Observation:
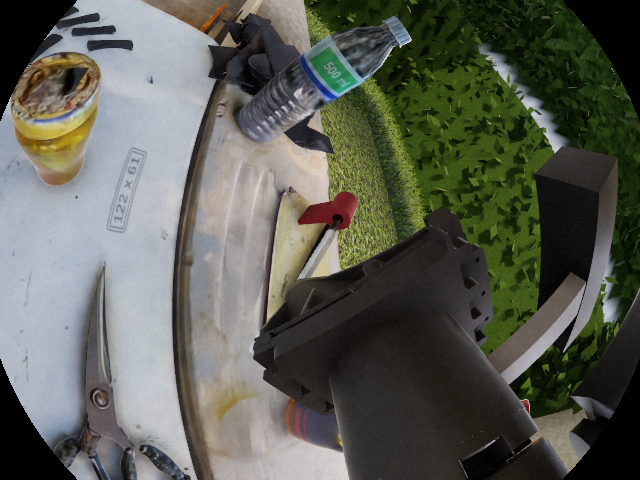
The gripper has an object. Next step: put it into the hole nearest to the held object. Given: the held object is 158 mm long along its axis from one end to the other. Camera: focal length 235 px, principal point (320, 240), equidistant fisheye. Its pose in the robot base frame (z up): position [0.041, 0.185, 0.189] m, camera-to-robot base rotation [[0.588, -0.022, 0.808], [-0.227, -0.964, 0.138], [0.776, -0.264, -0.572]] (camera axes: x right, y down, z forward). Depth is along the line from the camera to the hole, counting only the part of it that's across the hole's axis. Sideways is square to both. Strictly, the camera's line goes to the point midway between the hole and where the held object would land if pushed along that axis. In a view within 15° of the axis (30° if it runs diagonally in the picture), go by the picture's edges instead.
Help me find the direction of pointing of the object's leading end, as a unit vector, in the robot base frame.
[0.81, 0.59, 0.05]
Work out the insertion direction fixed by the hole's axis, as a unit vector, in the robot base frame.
[0.80, 0.60, 0.00]
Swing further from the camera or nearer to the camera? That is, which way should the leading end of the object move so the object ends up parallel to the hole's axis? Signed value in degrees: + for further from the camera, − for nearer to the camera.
2
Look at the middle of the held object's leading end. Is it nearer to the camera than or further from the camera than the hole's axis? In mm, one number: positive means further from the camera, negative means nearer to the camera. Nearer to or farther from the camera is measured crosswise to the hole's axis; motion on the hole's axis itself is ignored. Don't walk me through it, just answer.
0.3
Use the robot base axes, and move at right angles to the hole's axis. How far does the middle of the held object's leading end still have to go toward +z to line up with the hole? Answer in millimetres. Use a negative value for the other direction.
-0.8
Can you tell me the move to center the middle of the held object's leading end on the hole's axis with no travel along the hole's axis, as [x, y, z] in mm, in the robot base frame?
[-1.0, 1.3, -0.8]
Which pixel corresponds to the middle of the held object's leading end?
(338, 220)
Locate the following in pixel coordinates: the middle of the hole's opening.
(337, 218)
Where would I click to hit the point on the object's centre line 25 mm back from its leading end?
(330, 234)
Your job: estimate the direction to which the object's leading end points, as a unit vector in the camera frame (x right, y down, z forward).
[0.39, -0.60, 0.70]
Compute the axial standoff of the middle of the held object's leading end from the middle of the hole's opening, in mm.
2.0
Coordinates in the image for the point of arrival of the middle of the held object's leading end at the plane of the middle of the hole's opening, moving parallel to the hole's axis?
(338, 219)
